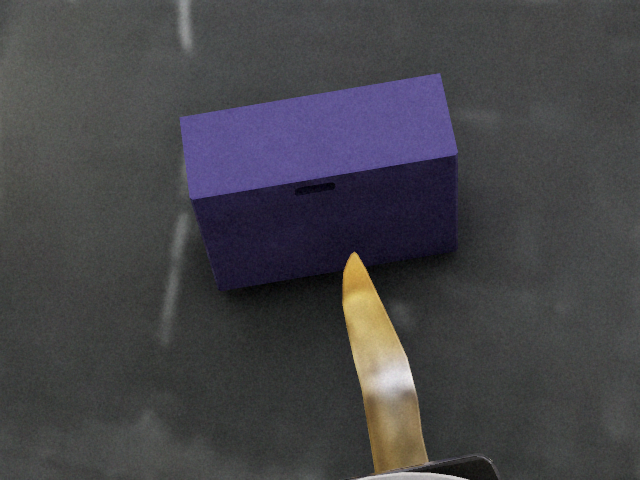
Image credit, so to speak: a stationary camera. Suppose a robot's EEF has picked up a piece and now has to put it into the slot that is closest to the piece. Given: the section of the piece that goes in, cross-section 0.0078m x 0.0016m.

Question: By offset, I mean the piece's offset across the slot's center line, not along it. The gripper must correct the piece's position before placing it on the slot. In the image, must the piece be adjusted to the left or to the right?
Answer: To the left
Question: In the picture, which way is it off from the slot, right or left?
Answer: right
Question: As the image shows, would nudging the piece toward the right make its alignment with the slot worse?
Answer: Yes
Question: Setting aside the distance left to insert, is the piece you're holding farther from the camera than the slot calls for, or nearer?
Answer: Nearer
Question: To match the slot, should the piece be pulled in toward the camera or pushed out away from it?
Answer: Pushed out
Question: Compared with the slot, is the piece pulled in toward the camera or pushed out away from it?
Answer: Pulled in
